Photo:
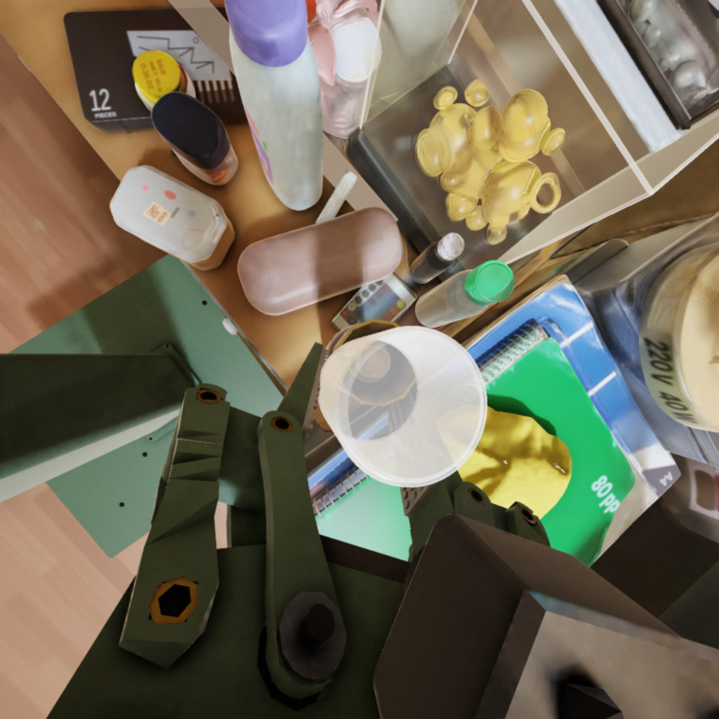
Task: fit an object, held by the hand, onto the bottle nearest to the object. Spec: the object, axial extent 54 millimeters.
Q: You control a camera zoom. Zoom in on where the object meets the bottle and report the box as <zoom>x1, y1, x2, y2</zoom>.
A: <zoom>260, 310, 480, 530</zoom>
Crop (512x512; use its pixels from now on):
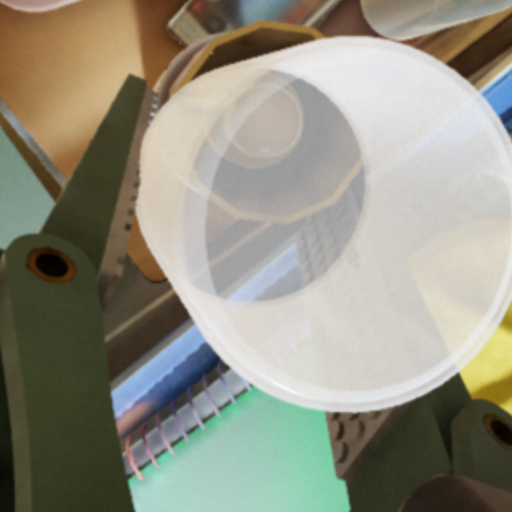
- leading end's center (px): [255, 184]
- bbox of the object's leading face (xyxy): [133, 62, 369, 307]
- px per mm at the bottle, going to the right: 4.9
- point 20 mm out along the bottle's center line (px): [296, 125]

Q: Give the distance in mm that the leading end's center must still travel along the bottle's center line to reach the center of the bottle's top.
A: Hard to tell from nearly end-on: probably 0 to 7 mm. A side view would settle it.
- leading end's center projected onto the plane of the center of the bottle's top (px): [252, 182]

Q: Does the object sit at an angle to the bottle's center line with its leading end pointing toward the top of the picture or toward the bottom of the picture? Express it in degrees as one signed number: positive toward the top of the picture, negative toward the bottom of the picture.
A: -1.3

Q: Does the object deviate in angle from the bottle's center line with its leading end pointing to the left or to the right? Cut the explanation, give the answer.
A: left

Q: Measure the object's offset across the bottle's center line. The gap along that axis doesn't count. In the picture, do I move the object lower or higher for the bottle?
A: Move it higher in the picture.

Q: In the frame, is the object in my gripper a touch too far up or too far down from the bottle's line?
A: down
